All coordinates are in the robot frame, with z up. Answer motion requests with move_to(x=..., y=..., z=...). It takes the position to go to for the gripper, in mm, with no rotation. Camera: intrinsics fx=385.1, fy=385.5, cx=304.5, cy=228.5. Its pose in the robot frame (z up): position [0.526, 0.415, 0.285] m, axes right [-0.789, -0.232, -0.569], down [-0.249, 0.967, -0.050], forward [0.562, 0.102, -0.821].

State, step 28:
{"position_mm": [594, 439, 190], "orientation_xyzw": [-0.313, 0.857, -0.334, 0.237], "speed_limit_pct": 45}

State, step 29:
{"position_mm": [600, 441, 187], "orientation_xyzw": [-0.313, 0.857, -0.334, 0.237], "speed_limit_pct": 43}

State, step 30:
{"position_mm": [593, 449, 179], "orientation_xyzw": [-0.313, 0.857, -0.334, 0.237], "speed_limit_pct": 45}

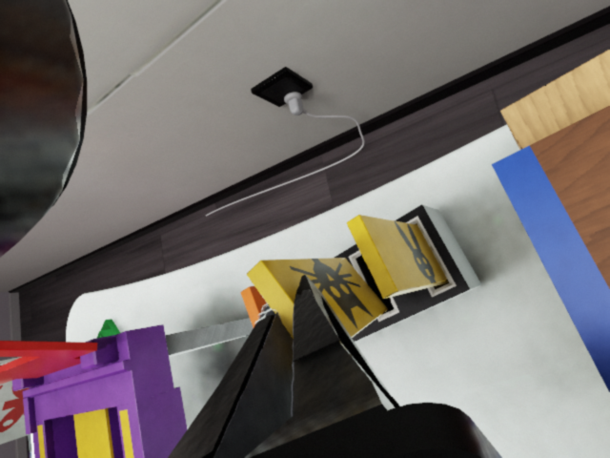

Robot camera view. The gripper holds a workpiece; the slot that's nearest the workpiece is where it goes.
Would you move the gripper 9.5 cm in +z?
move_to(x=593, y=449, z=274)
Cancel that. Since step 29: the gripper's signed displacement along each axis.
[-7, 8, -8]
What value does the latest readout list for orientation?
[-0.313, 0.857, -0.334, 0.237]
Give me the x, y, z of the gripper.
[593, 449, 179]
